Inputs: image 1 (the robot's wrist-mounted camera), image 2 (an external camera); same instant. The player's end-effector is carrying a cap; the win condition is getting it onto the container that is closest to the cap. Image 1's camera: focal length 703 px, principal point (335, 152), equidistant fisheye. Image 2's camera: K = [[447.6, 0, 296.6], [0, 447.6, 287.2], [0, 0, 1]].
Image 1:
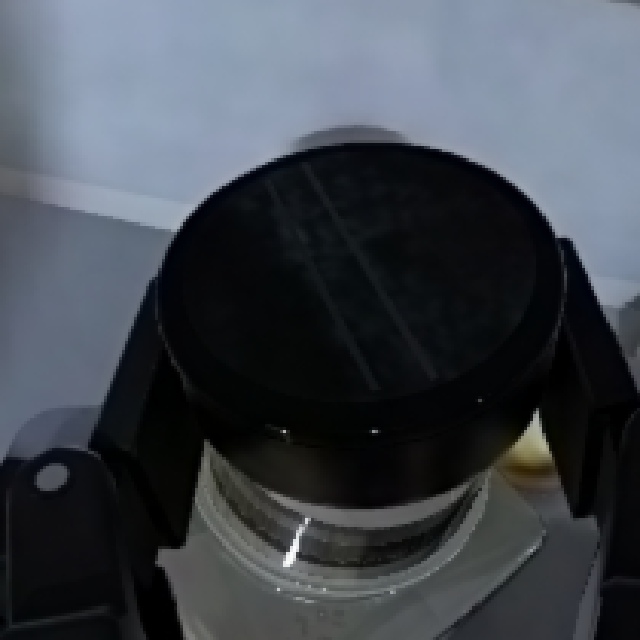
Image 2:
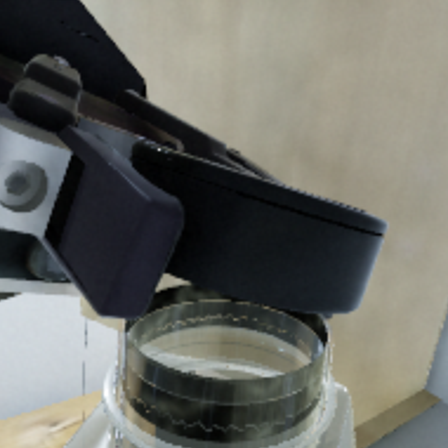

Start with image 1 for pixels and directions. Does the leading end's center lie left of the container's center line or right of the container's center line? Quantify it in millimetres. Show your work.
Leading end at (365, 348), container at (357, 402)
Gap along the axis ≈ 13.6 mm
Pushed straight on, it lands at (349, 398)
Its miss has a component of 8.6 px left
Scale that way ≈ 6.11 px/mm
Offset = 8.6 / 6.11 = 1.4 mm
=> 1.4 mm left
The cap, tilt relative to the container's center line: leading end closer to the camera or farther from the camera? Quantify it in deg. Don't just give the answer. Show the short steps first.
Leading end at (365, 348)
10 mm back along its center line: (361, 303)
If it were straight, that would be at (379, 303)
The difference has a component of 3.3 px closer to the camera
At about 5.1 px/mm, that's 3.3 / 5.1 = 0.6 mm
Its rear end leans asin(0.6 / 10) = 3° that way, so its leading end points farther from the camera
=> 3 deg farther
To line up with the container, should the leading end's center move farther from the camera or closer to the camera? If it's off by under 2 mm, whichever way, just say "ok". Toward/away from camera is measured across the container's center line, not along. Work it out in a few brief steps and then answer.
Image 1: leading end at (365, 348), container at (357, 402)
Image 2: leading end at (242, 267), container at (230, 321)
Let g be the gap along the axis, d the offset away from image 1's camera, and s the offset to the right in image 1
s ≈ -1.4 mm
In image 1 it looks 8.3 mm out along the axis: 0.59 g + 0.81 d + 0.01 s = 8.3
In image 2 it looks 12.2 mm out along the axis: 0.88 g - 0.42 d - 0.21 s = 12.2
Solving: g = 13.7 mm, d = 0.3 mm
=> ok
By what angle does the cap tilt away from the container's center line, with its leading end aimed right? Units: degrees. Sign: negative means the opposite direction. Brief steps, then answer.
Leading end at (365, 348)
10 mm back along its center line: (361, 303)
If it were straight, that would be at (379, 303)
The difference has a component of 16.8 px left
At about 7.13 px/mm, that's 16.8 / 7.13 = 2.4 mm
Its rear end leans asin(2.4 / 10) = 14° that way, so its leading end points right
=> 14
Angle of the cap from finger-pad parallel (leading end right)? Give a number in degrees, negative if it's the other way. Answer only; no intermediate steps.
-2
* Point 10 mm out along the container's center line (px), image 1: (369, 366)
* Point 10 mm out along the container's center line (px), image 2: (234, 281)
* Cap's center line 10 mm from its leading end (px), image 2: (254, 223)
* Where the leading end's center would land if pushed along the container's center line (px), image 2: (236, 321)
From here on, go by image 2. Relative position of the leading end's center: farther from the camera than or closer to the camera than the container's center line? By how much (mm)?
0.4 mm farther
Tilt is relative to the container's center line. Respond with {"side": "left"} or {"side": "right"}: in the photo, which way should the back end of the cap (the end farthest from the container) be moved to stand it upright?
{"side": "left"}
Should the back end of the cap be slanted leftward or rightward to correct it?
It should be slanted leftward.
